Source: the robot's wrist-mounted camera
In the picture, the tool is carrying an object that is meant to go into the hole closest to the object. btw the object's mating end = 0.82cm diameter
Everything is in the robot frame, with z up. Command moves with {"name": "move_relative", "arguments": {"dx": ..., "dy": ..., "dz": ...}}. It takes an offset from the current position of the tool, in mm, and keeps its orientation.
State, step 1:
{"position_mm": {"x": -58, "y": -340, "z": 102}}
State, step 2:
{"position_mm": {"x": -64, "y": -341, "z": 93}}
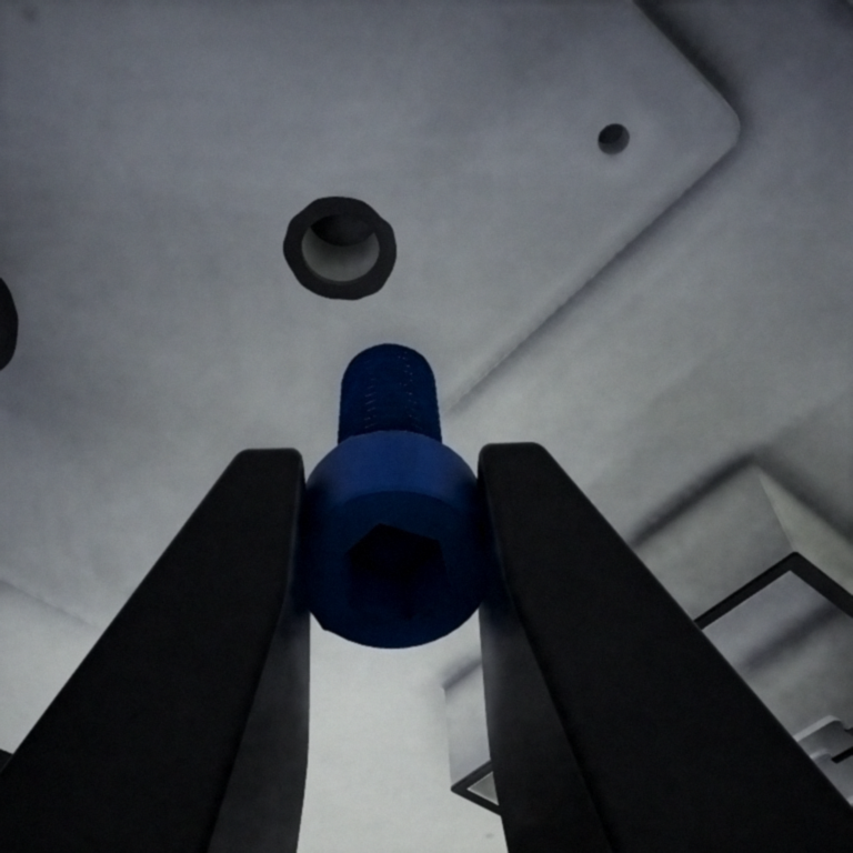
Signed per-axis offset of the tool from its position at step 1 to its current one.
{"x": -6, "y": -1, "z": -9}
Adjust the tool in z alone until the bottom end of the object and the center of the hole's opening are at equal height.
{"name": "move_relative", "arguments": {"dx": 0, "dy": 0, "dz": -29}}
